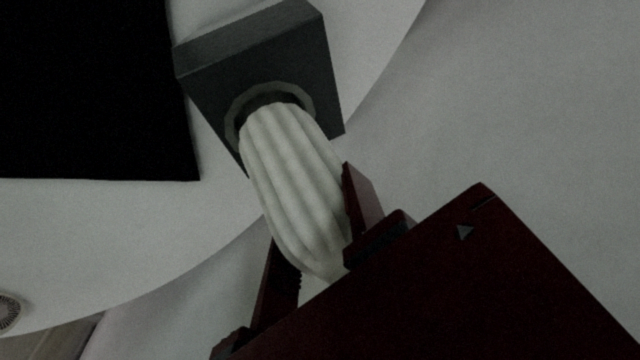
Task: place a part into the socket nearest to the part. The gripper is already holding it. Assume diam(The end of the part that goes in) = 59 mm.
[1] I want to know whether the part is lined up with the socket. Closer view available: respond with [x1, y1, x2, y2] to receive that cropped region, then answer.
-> [140, 0, 440, 300]
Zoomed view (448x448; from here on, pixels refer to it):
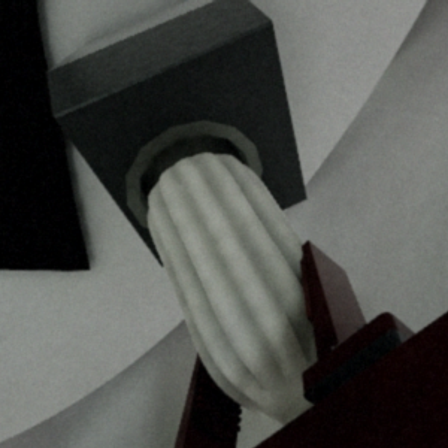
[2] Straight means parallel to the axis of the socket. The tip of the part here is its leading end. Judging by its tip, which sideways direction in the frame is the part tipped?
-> Left
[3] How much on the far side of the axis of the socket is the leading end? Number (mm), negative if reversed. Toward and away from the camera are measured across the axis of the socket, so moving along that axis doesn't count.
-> -4.6
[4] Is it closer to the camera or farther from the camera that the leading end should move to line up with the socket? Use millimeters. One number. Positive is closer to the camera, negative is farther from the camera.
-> -4.6
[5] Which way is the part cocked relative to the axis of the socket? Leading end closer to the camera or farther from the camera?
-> Closer
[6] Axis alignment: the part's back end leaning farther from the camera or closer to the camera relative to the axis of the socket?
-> Farther
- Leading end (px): (196, 188)
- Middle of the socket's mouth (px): (197, 186)
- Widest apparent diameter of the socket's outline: 114 px
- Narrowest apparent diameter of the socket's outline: 92 px
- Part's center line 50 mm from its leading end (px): (237, 264)
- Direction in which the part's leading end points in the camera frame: [-0.45, -0.76, 0.46]
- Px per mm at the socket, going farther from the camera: 1.5
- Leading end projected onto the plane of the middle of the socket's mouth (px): (192, 180)
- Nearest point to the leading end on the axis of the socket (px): (201, 194)
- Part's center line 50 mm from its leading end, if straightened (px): (228, 256)
